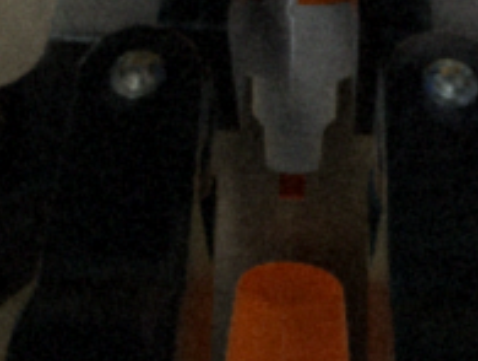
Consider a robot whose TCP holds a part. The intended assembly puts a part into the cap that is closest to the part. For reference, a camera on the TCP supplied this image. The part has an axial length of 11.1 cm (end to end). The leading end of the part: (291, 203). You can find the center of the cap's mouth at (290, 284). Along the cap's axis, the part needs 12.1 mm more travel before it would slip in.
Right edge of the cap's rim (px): (336, 287)
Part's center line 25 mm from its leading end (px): (296, 25)
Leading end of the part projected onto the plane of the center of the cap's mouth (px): (288, 290)
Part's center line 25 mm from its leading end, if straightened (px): (298, 23)
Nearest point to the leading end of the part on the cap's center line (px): (293, 199)

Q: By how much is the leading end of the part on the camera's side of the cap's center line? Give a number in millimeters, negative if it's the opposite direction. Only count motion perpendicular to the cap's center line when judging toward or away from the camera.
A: 1.8

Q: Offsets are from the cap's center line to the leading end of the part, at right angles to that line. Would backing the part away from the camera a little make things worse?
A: No

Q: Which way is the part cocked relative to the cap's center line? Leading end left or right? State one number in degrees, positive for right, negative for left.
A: 1
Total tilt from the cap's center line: 2°
